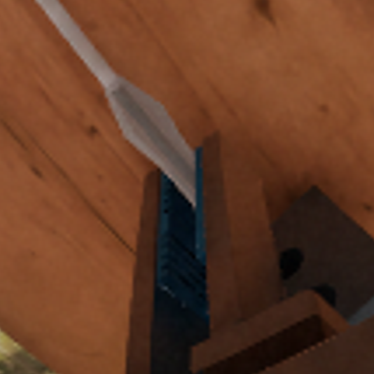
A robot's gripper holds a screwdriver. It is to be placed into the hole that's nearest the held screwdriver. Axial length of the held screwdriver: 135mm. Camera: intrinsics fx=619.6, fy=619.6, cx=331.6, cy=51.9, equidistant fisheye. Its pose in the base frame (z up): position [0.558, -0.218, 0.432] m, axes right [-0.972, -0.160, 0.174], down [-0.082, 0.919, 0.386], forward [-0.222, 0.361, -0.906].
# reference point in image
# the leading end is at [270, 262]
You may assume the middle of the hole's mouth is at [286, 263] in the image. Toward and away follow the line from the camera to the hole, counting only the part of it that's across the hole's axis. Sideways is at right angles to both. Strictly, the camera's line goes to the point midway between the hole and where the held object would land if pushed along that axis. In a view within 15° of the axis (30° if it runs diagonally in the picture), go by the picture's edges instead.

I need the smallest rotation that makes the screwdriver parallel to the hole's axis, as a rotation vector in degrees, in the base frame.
[-1, -1, 2]
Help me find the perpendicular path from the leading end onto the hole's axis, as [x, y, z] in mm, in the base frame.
[-3.2, -2.9, 1.4]
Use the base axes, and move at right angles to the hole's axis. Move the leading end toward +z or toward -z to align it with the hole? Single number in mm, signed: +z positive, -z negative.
1.4
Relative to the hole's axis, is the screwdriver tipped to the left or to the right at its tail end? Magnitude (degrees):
Right, 2°
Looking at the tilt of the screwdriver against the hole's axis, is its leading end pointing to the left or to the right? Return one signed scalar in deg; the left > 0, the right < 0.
2
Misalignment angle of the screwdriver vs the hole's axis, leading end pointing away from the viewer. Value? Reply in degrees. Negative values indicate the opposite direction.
-1
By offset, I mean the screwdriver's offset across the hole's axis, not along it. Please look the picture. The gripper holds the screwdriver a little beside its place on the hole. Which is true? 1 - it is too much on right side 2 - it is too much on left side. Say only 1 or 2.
2
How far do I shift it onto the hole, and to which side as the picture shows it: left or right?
3.4 mm to the right
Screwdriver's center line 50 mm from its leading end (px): [171, 153]
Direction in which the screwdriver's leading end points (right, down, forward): [0.51, 0.77, 0.39]
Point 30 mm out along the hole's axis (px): [228, 205]
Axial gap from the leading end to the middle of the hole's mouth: 2.7 mm
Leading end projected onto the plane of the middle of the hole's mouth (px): [275, 267]
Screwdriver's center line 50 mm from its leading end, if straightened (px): [166, 159]
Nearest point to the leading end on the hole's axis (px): [281, 259]
